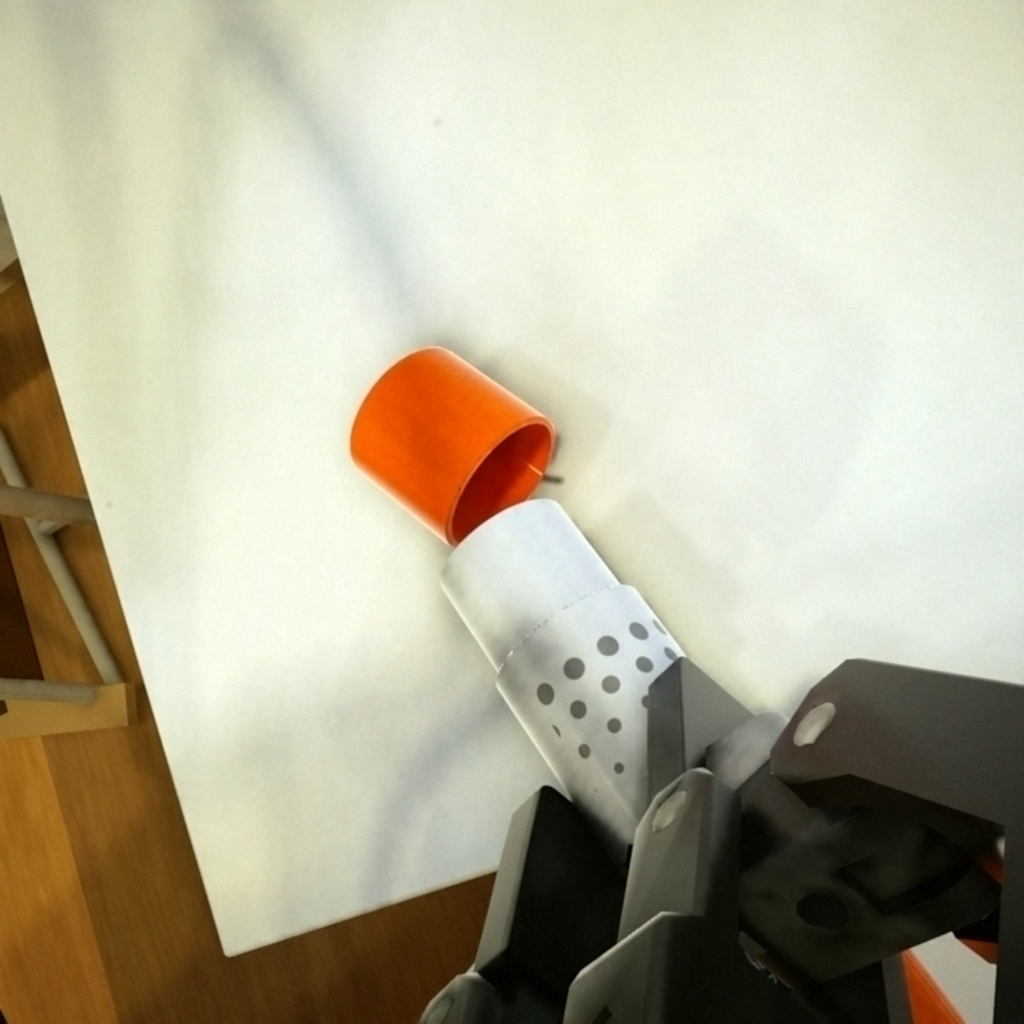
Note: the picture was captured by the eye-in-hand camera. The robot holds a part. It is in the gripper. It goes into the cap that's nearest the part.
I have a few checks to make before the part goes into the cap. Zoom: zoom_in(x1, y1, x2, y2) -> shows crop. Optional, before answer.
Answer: zoom_in(240, 414, 850, 1024)
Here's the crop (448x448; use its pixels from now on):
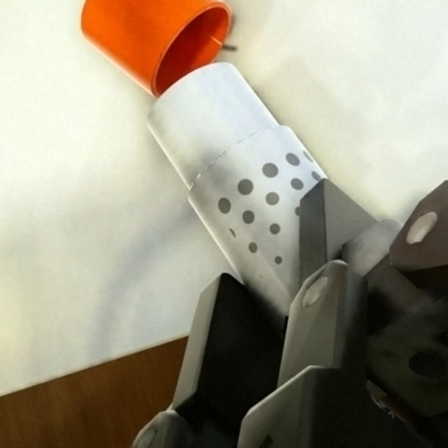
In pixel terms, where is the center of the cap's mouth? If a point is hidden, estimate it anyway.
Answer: [192, 52]
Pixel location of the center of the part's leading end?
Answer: [192, 98]
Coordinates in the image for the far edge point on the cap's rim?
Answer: [208, 65]
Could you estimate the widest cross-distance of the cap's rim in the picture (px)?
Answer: 107 px
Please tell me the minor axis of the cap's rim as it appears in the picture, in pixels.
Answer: 43 px
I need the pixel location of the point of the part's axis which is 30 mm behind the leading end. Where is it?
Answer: [269, 206]
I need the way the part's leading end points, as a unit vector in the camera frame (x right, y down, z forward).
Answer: [-0.54, -0.73, 0.42]
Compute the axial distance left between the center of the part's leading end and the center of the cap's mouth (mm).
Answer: 8 mm
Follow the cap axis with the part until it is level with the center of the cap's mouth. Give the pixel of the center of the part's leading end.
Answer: [166, 78]
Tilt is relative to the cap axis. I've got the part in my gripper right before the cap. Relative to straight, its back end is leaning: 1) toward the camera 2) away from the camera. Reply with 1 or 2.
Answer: 1
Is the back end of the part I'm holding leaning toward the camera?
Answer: Yes.
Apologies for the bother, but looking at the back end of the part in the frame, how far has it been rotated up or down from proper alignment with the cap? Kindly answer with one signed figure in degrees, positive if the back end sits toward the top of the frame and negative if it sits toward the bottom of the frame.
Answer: -15°
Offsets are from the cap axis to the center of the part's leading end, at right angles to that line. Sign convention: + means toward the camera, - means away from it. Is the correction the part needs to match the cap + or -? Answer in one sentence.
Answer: The correction is -.
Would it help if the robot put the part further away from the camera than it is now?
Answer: Yes
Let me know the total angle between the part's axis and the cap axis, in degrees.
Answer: 15 degrees
